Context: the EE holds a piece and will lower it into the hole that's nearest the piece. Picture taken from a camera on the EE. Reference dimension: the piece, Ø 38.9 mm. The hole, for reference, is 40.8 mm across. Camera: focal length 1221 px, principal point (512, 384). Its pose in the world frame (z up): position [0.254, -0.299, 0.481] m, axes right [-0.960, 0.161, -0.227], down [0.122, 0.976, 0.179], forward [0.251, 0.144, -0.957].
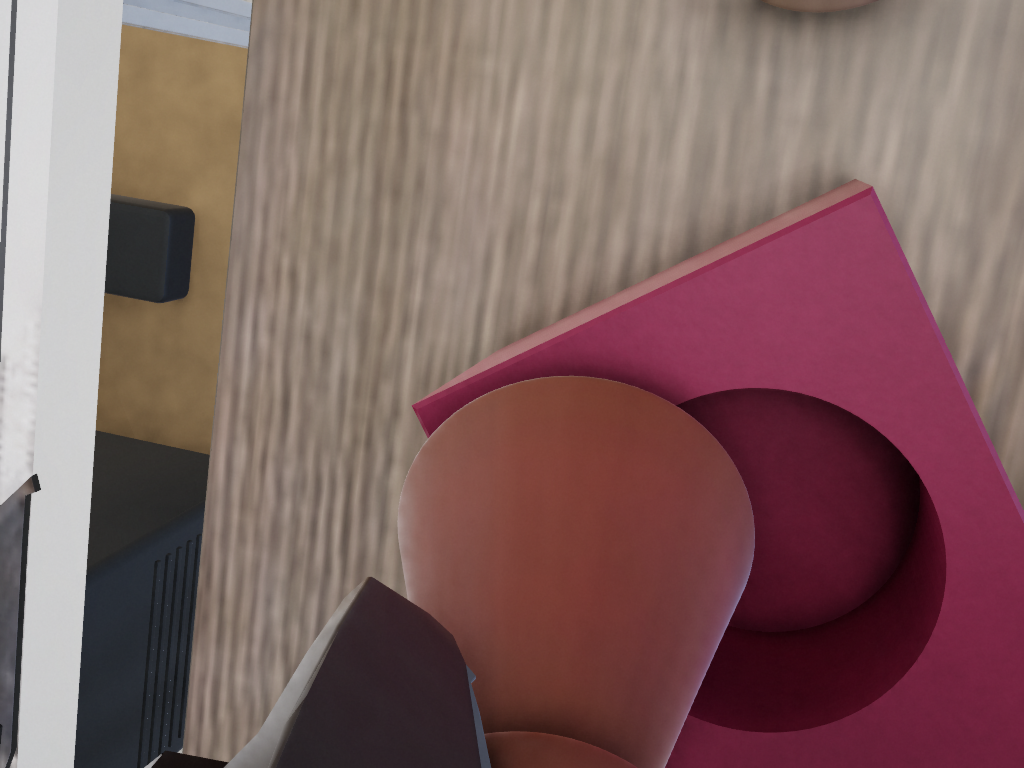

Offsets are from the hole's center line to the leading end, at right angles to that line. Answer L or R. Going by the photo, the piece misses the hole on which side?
L

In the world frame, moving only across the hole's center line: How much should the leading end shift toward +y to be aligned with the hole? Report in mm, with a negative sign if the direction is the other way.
8.0

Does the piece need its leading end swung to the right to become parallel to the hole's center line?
Yes

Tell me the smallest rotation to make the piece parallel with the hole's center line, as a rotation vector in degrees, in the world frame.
[16, 4, 0]

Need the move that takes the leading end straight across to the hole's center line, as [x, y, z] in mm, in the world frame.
[-18.6, 8.0, 0.0]

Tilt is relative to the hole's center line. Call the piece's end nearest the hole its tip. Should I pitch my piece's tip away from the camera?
Yes.

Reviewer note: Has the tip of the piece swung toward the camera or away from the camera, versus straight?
The tip has swung 12° toward the camera.

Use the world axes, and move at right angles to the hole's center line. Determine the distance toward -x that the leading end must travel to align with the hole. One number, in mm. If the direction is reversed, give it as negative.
18.6
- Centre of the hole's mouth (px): (756, 564)
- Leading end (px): (574, 532)
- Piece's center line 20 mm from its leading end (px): (561, 644)
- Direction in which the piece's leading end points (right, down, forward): [0.11, -0.43, 0.90]
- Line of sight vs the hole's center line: 19 deg
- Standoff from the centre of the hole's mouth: 7.8 mm
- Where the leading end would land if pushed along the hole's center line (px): (586, 512)
